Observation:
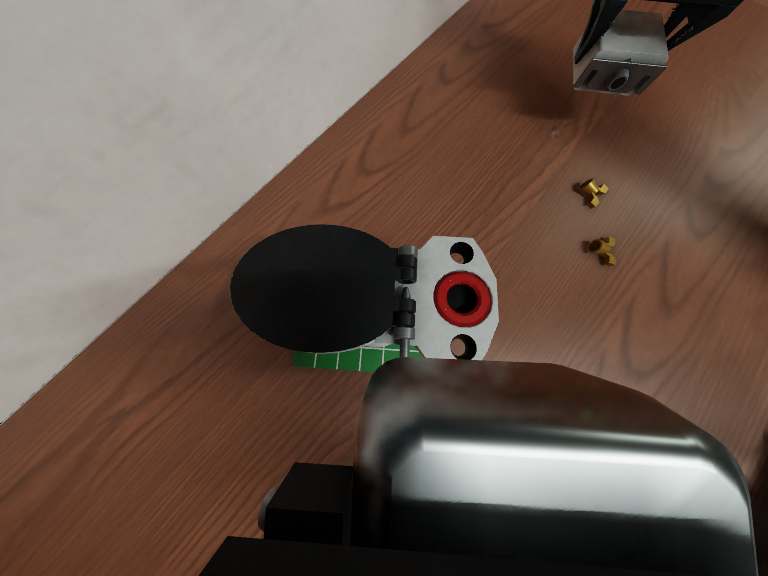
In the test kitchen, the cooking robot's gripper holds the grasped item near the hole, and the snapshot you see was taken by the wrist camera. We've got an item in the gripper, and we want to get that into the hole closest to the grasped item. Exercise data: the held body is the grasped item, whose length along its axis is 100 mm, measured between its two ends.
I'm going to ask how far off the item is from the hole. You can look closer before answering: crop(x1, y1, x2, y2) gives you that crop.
crop(360, 230, 460, 330)
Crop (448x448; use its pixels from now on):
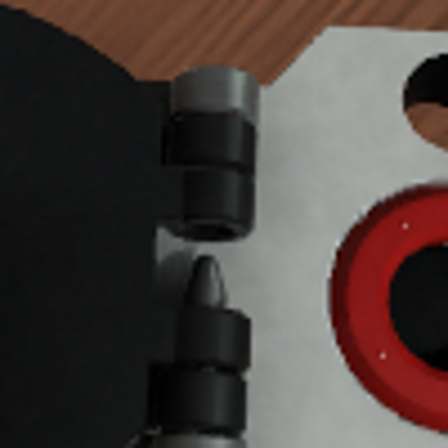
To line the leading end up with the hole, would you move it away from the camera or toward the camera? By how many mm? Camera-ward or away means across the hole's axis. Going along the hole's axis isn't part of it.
Can't tell exactly from this view: probably between 7 mm toward and 4 mm away. A closer look or another angle would help.
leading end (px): (206, 254)
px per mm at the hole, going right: 7.0
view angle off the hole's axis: 75 degrees
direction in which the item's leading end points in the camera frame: [0.05, -0.97, 0.24]
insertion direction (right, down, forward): [0.07, -0.97, 0.23]
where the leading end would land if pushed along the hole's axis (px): (207, 234)
